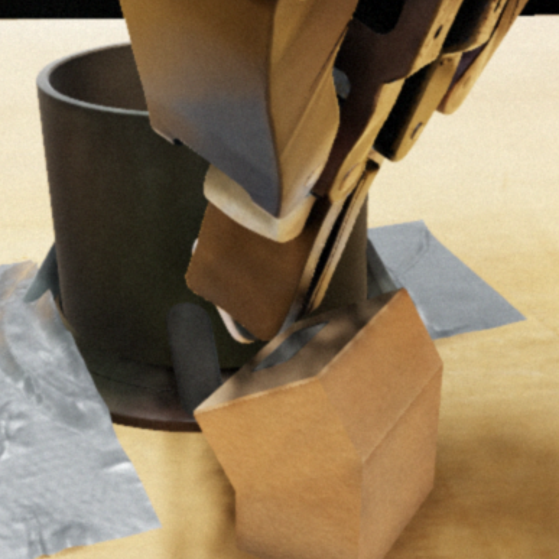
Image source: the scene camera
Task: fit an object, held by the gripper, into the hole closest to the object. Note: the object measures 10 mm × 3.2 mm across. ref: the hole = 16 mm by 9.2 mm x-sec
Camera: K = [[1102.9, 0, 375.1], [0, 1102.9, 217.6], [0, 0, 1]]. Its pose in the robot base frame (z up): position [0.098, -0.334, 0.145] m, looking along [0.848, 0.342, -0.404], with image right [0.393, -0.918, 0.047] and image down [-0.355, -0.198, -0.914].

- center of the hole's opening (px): (291,345)
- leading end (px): (258,338)
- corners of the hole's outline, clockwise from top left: (252,370), (293,332), (328,321), (288,359)
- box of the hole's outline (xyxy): [252, 321, 328, 370]
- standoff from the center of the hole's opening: 1.9 mm
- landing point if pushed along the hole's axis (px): (262,346)

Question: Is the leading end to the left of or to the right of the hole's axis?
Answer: left

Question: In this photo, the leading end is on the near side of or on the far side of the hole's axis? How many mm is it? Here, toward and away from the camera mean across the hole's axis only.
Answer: far side, 11.5 mm

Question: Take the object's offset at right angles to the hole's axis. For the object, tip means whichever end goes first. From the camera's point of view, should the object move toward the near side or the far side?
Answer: Toward the near side.

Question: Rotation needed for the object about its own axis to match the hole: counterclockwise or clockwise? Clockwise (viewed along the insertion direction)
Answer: counterclockwise

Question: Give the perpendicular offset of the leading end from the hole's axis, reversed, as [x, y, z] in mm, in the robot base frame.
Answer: [-5.9, -9.4, 5.8]

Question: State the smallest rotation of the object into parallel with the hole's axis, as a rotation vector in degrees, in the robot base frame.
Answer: [1, -3, 2]

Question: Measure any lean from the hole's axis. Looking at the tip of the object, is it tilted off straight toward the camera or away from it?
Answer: Toward

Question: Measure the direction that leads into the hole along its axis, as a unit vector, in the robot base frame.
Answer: [0.00, -0.53, -0.85]

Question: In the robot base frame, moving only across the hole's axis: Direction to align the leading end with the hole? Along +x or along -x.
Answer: -x
